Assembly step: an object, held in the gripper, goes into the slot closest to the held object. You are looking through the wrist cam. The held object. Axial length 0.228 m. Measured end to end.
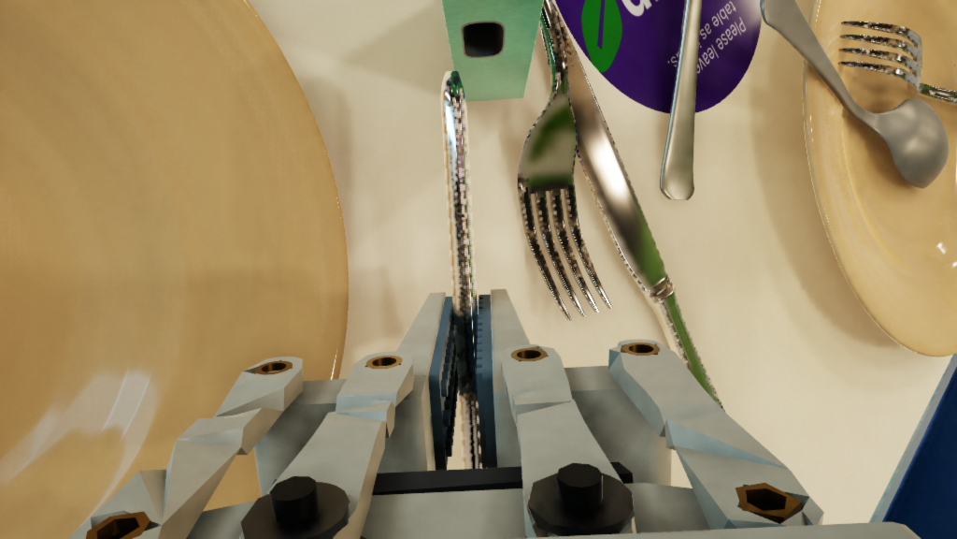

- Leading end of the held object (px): (452, 75)
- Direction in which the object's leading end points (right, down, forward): [-0.05, -1.00, -0.01]
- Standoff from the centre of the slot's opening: 7.0 mm
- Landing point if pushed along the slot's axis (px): (450, 46)
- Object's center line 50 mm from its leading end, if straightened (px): (466, 282)

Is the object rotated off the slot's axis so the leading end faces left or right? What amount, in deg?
Right, 1 degree

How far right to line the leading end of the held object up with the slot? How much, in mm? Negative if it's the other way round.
7.9
